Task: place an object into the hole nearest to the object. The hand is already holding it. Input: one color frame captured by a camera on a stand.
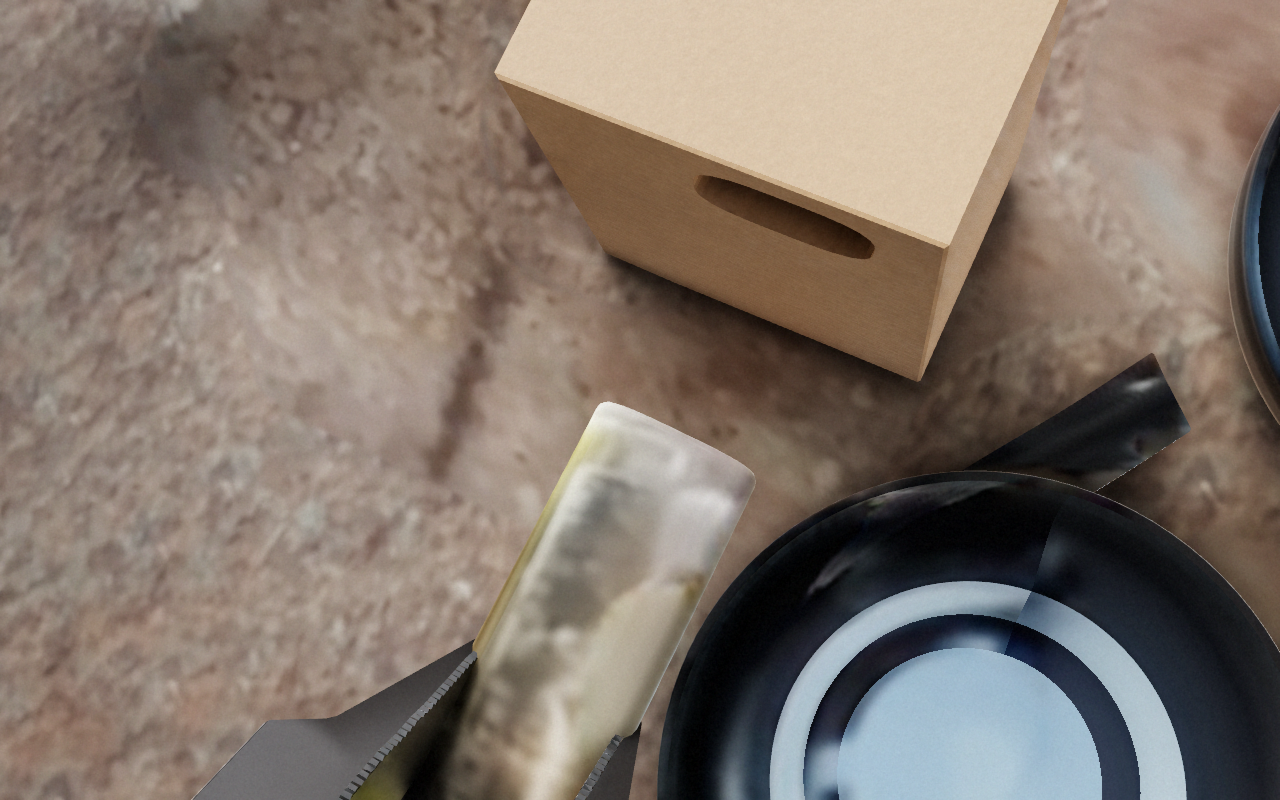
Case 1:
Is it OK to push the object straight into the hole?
Not yet. Tilt the object's back end 6° away from the viewer, pivoting on its leading end. Then push it straight in.
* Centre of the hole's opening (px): (781, 217)
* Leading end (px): (679, 436)
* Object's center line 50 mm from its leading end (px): (511, 780)
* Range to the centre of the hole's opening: 17.8 cm
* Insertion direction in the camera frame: [0.42, -0.90, 0.12]
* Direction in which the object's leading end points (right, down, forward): [0.44, -0.87, 0.22]
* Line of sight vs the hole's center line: 73°
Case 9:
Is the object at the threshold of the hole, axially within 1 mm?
No
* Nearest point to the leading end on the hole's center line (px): (679, 436)
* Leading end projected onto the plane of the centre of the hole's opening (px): (781, 218)
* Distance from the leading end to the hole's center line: 0.4 mm
